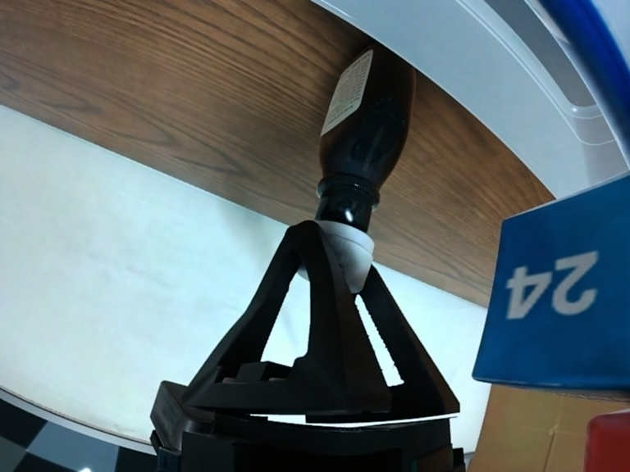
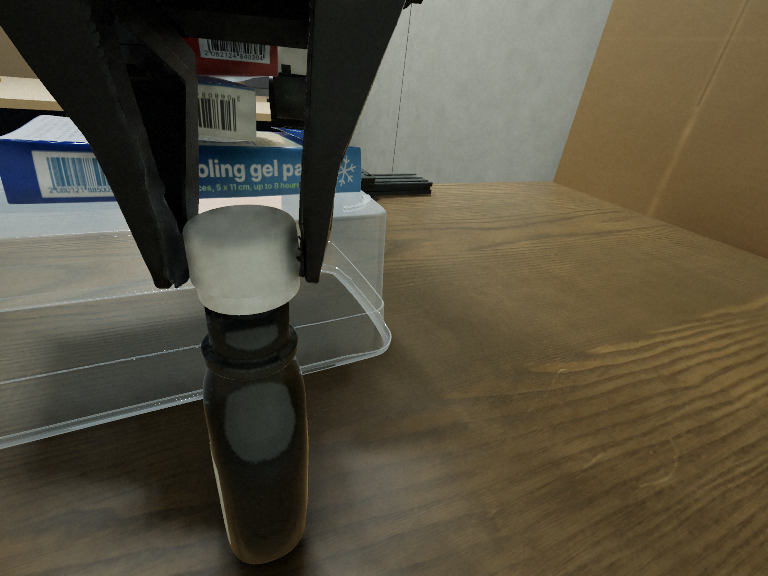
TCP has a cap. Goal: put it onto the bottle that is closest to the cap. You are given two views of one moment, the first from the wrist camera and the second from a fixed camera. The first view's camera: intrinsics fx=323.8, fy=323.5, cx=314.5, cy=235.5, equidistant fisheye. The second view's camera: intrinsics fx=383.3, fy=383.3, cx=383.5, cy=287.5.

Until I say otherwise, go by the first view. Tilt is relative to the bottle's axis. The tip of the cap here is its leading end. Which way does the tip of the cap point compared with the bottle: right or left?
Right

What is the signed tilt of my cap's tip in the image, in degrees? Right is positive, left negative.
4°

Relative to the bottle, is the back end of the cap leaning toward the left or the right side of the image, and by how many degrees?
Toward the left side, 4 degrees

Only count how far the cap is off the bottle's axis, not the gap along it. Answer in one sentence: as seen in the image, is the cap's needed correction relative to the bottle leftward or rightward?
Its needed correction is leftward.

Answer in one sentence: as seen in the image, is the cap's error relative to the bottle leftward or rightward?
Its error is rightward.

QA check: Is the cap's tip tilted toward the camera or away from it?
The tip is tilted 2° away from the camera.

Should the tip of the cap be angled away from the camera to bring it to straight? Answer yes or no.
no
